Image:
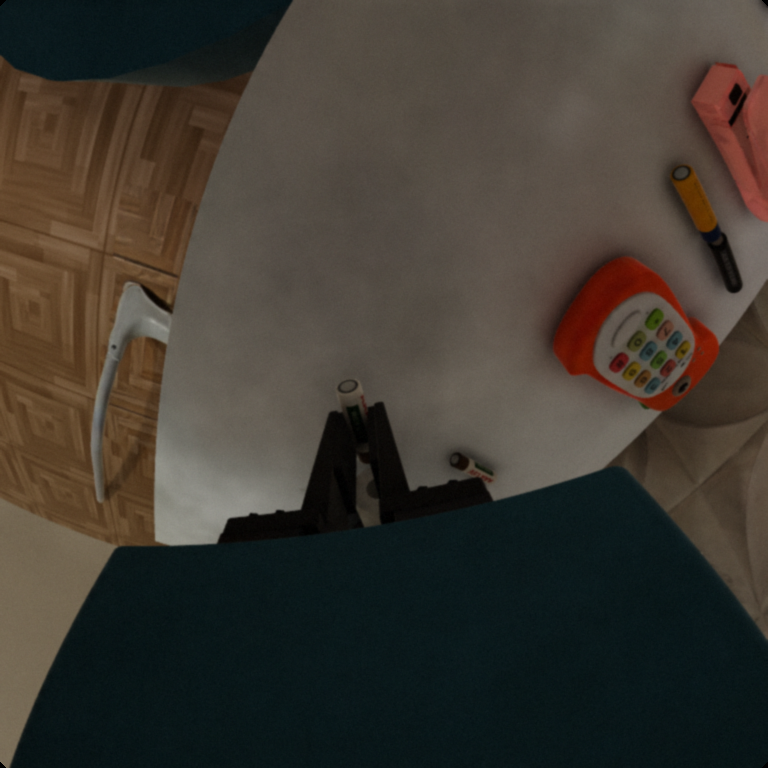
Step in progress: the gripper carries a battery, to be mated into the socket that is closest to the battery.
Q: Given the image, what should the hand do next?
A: It's lined up and straight, so push it straight in.
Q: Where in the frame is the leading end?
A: [369, 457]
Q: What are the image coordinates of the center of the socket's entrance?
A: [378, 488]
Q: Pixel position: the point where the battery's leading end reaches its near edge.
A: [371, 465]
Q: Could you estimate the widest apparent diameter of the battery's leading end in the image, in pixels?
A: 20
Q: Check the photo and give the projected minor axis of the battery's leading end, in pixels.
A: 15
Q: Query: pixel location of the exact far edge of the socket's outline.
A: [375, 478]
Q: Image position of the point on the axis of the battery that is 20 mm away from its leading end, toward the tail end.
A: [360, 428]
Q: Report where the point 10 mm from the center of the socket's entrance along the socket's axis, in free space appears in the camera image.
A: [375, 477]
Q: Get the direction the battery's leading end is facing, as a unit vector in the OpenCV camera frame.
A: [0.16, 0.76, 0.63]
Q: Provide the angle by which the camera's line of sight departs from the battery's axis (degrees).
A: 40
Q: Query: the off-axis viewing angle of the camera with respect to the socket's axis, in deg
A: 34
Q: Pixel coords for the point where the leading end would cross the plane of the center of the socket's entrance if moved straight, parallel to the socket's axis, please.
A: [378, 487]
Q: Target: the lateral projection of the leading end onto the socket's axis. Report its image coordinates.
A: [369, 457]
